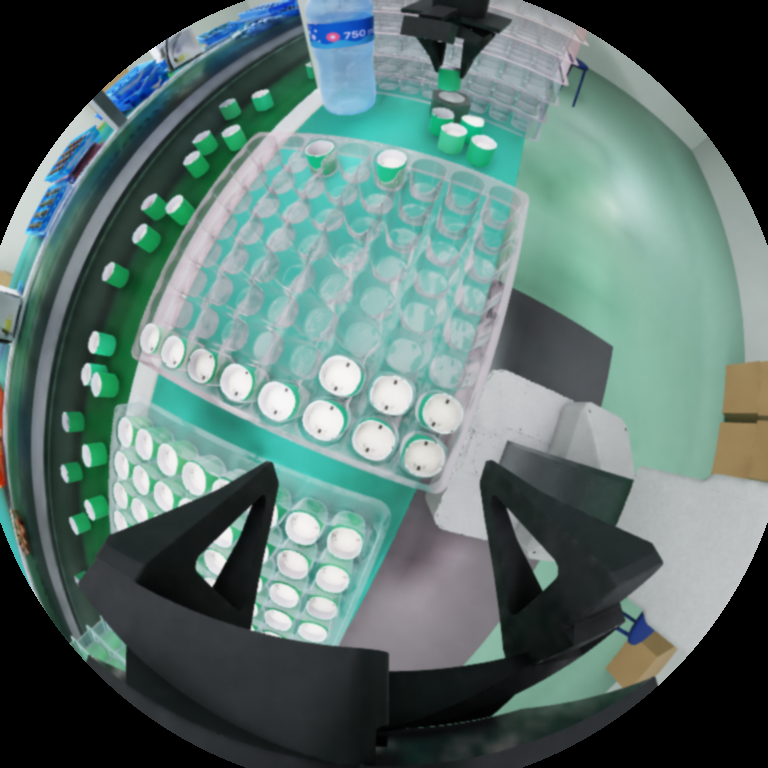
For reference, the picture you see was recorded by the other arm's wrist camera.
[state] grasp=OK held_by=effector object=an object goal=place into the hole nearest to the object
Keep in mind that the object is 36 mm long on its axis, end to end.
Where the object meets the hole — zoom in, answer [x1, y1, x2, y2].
[400, 40, 500, 140]
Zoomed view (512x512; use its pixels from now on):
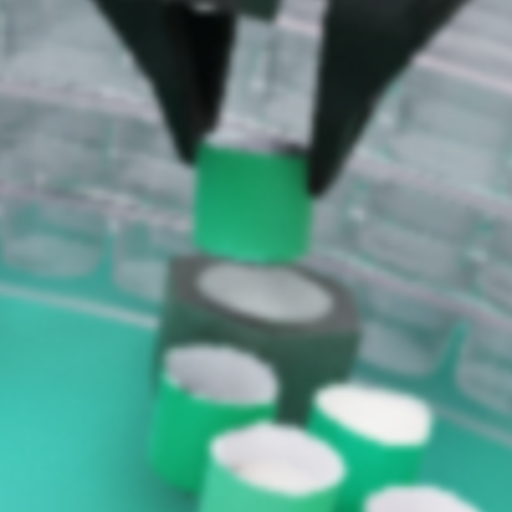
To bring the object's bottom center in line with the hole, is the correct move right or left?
Right
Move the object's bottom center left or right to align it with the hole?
Right
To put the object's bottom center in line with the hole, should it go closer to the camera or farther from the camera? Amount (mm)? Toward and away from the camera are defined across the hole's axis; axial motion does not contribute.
Can't tell exactly from this view: probably between 7.0 mm closer and 8.0 mm farther. A closer look or another angle would help.
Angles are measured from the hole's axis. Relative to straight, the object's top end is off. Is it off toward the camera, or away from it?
away
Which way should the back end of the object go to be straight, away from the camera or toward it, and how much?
Toward the camera, 13 degrees.
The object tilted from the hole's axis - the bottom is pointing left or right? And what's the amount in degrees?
Right, 5°
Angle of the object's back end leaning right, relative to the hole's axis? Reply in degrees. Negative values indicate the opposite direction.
-5
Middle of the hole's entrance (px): [265, 291]
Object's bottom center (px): [249, 260]
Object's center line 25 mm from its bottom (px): [256, 179]
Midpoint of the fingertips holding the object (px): [258, 172]
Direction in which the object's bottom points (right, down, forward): [0.04, 0.29, 0.96]
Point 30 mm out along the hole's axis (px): [284, 203]
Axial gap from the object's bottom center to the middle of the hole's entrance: 7.7 mm
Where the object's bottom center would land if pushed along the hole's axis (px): [245, 282]
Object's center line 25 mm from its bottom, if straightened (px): [265, 186]
